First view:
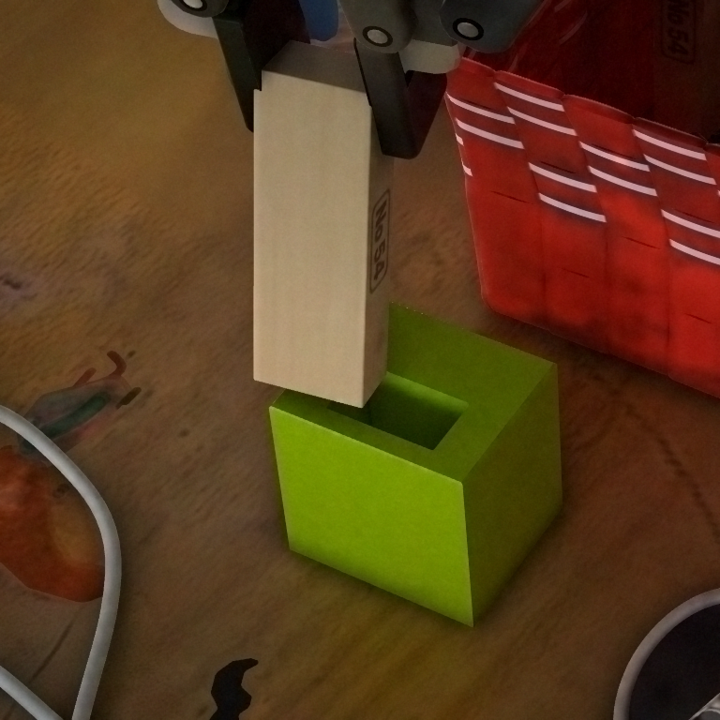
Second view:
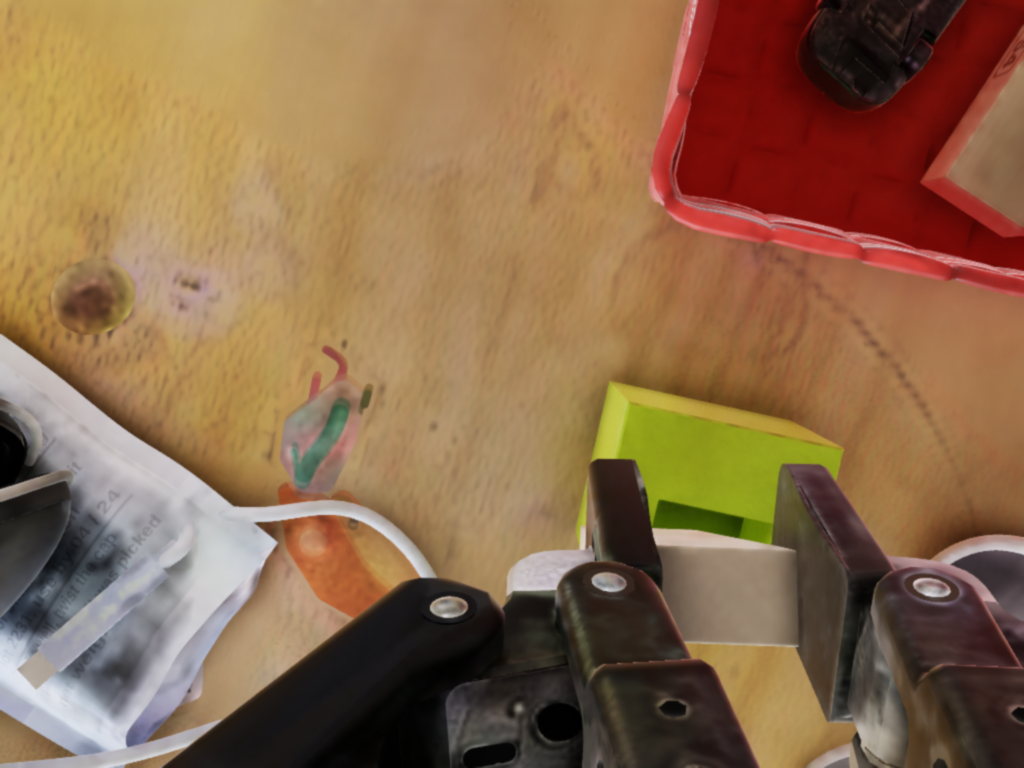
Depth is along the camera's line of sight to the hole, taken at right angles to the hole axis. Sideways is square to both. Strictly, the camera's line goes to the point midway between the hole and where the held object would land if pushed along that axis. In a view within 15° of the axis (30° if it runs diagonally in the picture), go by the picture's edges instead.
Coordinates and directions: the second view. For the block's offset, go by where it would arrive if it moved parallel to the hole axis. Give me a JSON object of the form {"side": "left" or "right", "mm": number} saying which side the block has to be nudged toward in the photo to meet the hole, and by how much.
{"side": "right", "mm": 14.8}

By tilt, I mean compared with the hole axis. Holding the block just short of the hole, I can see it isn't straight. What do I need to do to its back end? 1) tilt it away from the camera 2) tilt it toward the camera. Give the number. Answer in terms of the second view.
1

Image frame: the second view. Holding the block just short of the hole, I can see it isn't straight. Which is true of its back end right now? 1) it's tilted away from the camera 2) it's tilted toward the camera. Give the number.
2

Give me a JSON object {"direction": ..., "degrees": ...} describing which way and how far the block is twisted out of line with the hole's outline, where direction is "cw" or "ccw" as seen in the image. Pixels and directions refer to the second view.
{"direction": "ccw", "degrees": 10}

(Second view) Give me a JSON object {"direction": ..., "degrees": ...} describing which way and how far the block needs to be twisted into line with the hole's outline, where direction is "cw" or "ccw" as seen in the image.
{"direction": "cw", "degrees": 10}

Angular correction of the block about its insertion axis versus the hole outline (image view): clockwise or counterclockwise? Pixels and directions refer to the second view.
clockwise

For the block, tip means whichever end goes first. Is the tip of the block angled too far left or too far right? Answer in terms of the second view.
Too far left

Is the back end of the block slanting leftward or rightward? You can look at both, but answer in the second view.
It slants rightward.

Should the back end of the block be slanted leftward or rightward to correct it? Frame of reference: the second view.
It should be slanted leftward.
